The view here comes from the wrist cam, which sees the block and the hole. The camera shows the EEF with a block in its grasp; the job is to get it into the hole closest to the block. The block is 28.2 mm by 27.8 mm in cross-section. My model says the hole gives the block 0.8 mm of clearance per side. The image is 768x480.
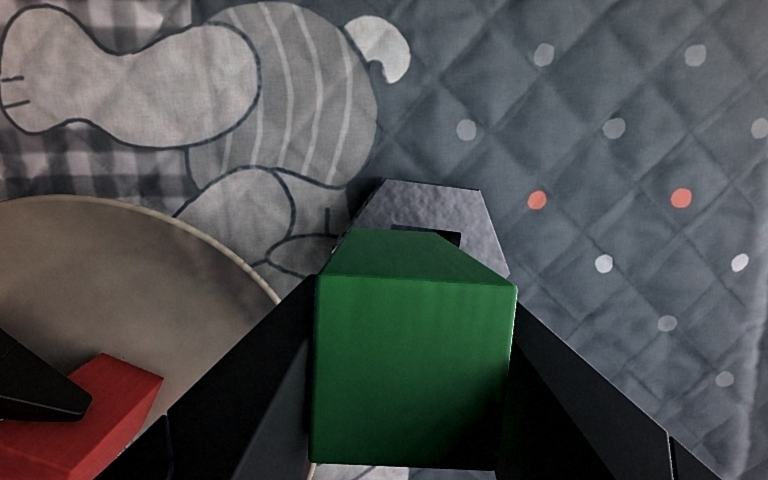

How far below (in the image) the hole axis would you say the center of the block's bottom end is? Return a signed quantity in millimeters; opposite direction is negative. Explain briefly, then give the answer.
Leading end at x=390, y=272, hole at x=421, y=263
Gap along the axis ≈ 31.7 mm
Pushed straight in, it lands at x=386, y=252
Its miss has a component of 11.7 px toward the top of the picture
Scale that way ≈ 2.36 px/mm
Offset = 11.7 / 2.36 = 5.0 mm
Final answer: -5.0

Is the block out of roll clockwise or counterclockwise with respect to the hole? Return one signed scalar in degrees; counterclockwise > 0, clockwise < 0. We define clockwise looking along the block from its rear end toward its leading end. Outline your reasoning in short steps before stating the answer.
Across its leading end, its midline runs from x=347, y=270 to x=433, y=275
Matched to the hole, that would run from x=348, y=267 to x=432, y=277
So it's rolled about 3° counterclockwise
Final answer: 3

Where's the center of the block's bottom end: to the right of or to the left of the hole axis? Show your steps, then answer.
Leading end at x=390, y=272, hole at x=421, y=263
Gap along the axis ≈ 31.7 mm
Pushed straight in, it lands at x=386, y=252
Its miss has a component of 35.0 px left
Scale that way ≈ 2.41 px/mm
Offset = 35.0 / 2.41 = 14.5 mm
Final answer: Left

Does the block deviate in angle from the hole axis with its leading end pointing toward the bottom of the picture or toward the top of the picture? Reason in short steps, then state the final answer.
Leading end at x=390, y=272
50 mm back along its center line: x=401, y=330
If it were straight, that would be at x=405, y=343
The difference has a component of 13.1 px toward the top of the picture
At about 4.97 px/mm, that's 13.1 / 4.97 = 2.6 mm
Its rear end leans asin(2.6 / 50) = 3° that way, so its leading end points toward the bottom of the picture
Final answer: Down

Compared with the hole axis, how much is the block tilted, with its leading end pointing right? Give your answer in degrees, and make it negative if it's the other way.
1

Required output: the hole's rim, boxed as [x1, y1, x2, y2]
[381, 223, 461, 301]

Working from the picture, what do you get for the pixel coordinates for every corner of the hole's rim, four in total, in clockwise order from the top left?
x=391, y=223, x=461, y=232, x=450, y=301, x=381, y=293

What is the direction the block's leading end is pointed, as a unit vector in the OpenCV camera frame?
[-0.02, -0.13, 0.99]

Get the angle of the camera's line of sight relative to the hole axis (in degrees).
16°

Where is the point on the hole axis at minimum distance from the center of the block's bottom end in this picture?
x=434, y=286
